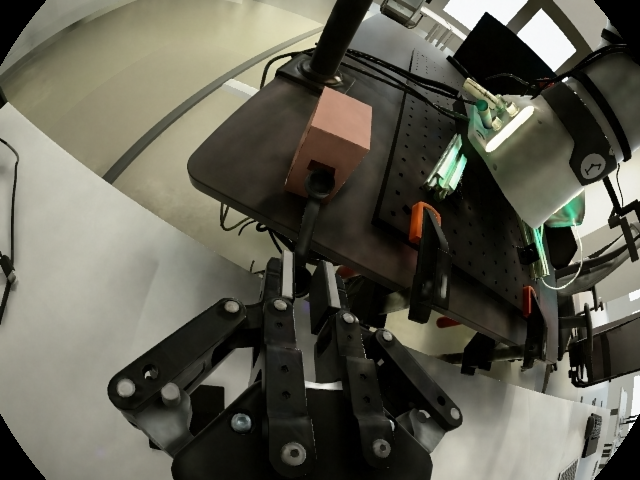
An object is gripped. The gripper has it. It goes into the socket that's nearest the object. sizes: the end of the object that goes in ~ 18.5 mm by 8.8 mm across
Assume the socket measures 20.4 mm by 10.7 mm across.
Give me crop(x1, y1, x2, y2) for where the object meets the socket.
crop(250, 150, 380, 280)
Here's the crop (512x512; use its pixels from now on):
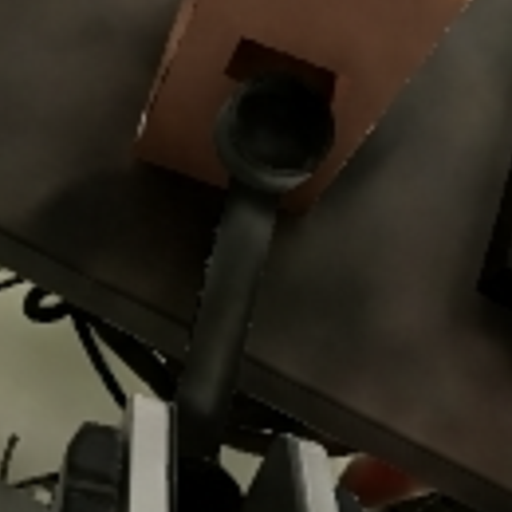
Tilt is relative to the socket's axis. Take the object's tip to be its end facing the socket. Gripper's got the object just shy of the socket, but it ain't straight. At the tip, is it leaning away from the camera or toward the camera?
Toward
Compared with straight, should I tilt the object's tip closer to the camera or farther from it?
Farther from the camera.
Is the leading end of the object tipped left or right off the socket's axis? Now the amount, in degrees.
right, 0.2°
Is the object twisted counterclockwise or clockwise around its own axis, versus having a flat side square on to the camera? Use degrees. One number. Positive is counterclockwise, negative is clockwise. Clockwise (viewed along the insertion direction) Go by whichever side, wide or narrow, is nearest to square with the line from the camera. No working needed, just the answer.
-14.4
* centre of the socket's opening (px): [287, 76]
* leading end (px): [285, 82]
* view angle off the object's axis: 62.6°
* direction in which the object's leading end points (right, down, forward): [0.21, -0.96, 0.21]
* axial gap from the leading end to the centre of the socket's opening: 1.5 mm
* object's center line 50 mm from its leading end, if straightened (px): [227, 340]
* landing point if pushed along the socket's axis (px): [287, 76]
